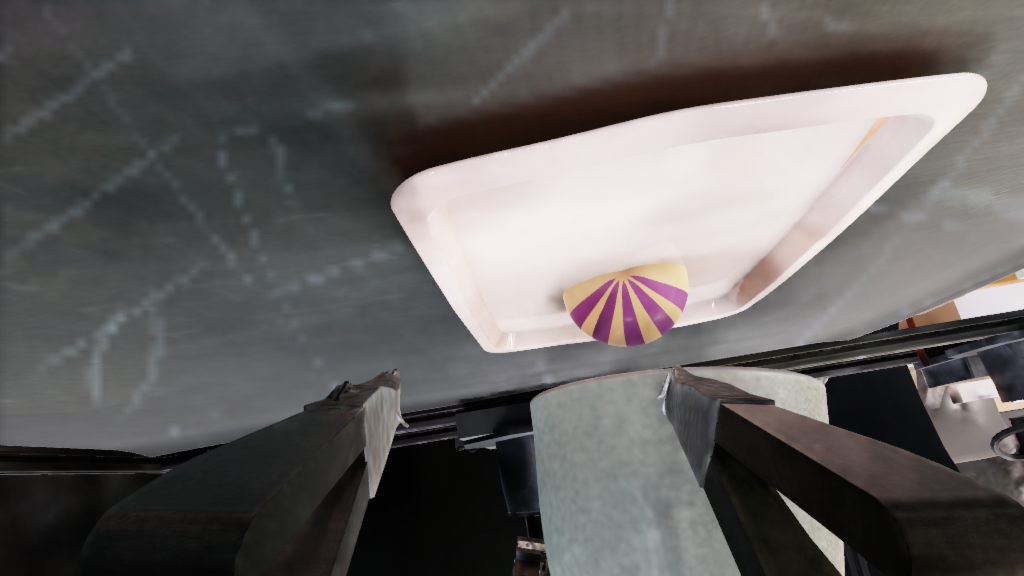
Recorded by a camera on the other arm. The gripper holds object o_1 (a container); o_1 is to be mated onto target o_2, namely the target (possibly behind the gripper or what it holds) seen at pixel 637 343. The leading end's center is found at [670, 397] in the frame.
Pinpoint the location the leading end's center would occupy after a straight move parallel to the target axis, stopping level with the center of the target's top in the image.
[657, 343]

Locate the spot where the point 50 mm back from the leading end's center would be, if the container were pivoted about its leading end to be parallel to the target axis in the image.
[698, 517]

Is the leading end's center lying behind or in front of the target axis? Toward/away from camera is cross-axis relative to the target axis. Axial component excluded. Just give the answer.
behind

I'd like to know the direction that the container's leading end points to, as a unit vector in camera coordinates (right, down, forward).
[-0.01, -0.93, 0.37]

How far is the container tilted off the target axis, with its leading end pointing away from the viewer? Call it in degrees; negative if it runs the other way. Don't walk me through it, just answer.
5

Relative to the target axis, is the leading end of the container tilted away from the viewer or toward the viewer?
away

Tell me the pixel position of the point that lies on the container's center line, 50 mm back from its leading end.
[683, 518]

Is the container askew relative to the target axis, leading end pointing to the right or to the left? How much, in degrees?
right, 7°
